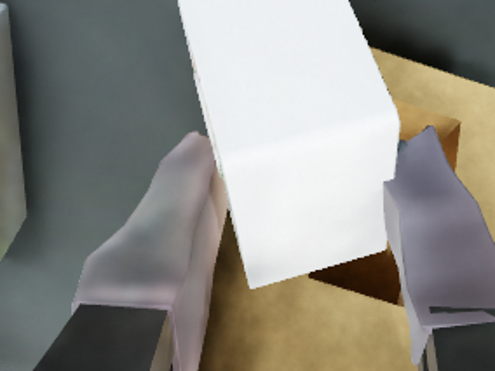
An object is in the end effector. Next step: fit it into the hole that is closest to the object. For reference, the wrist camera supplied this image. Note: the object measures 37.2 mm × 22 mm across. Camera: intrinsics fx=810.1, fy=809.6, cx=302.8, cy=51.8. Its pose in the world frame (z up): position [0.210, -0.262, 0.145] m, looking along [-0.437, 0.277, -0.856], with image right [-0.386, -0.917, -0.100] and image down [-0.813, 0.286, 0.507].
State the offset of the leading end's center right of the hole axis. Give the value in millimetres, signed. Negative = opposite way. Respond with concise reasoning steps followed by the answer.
Leading end at (286, 170), hole at (390, 193)
Gap along the axis ≈ 9.6 mm
Pushed straight in, it lands at (275, 189)
Its miss has a component of 114.8 px left
Scale that way ≈ 5.48 px/mm
Offset = 114.8 / 5.48 = 20.9 mm
Answer: -20.9

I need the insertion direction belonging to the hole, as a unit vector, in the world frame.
[-0.67, 0.57, -0.47]

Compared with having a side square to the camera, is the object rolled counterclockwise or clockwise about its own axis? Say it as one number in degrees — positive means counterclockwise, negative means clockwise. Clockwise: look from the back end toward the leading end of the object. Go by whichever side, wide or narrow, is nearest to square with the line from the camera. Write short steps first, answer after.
Across its leading end, its midline runs from (223, 187) to (347, 153)
Square to the camera, that would run from (221, 176) to (350, 163)
So it's rolled about 11° counterclockwise
Answer: 11

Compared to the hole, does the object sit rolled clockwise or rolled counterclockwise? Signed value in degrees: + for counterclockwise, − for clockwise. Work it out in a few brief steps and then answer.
Across its leading end, its midline runs from (223, 187) to (347, 153)
Matched to the hole, that would run from (224, 158) to (349, 182)
So it's rolled about 29° counterclockwise
Answer: 29

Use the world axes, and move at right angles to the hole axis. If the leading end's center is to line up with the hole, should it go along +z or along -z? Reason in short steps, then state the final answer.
Move right ≈ 21.0 mm, along [-0.54, -0.81, -0.21]
Move down in the image ≈ -0.7 mm, along [-0.50, 0.12, 0.86]
z: 21.0 × -0.21 + -0.7 × 0.86 = -5.0 mm
Answer: -z

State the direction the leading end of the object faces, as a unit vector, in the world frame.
[-0.86, 0.36, -0.37]

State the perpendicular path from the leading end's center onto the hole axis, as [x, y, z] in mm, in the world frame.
[-11.0, -17.1, -4.9]

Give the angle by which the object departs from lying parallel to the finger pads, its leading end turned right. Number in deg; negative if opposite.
0

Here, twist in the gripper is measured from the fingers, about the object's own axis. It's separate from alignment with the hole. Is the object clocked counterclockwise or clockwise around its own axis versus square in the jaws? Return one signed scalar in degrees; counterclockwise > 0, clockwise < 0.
18

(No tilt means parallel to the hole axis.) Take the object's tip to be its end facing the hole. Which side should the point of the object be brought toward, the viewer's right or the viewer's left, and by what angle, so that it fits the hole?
The viewer's left, 14°

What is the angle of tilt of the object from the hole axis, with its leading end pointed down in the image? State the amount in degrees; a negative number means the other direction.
9

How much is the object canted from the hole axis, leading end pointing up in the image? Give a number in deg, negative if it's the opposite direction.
-9
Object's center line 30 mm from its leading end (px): (275, 59)
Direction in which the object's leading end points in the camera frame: [0.03, 0.61, 0.79]
